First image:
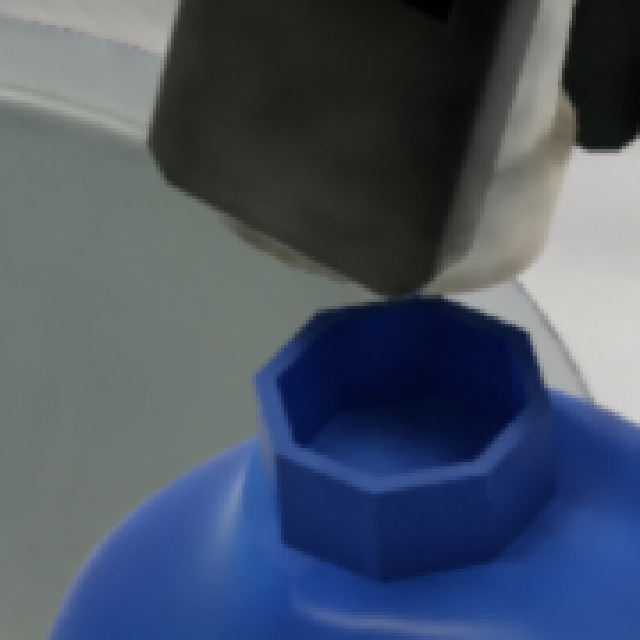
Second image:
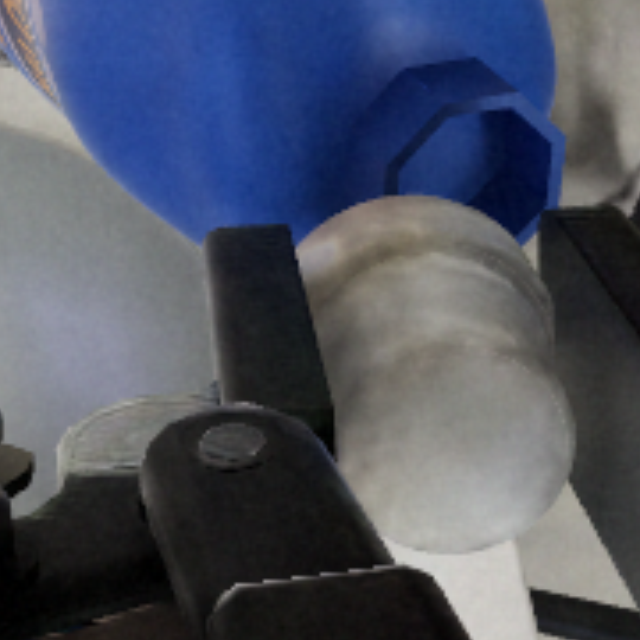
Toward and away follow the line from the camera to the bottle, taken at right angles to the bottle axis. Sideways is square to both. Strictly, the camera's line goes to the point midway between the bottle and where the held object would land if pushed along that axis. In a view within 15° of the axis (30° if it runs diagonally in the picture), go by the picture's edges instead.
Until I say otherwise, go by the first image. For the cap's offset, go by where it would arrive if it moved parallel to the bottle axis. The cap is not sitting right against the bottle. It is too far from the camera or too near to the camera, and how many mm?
Too far from the camera, by 13.0 mm.
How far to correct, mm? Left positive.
-1.2 mm
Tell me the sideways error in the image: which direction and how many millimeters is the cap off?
Left, 1.2 mm
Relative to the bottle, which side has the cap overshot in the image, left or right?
Left
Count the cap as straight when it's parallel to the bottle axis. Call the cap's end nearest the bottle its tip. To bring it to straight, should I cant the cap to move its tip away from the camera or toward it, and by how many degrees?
Tip away from the camera, 10°
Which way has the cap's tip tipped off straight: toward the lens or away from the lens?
Toward the lens, by 10°.
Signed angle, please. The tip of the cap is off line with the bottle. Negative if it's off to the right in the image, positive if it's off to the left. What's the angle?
17°
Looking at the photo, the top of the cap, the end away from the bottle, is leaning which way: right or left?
right
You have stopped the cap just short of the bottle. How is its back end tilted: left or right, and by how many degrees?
Right, 17°
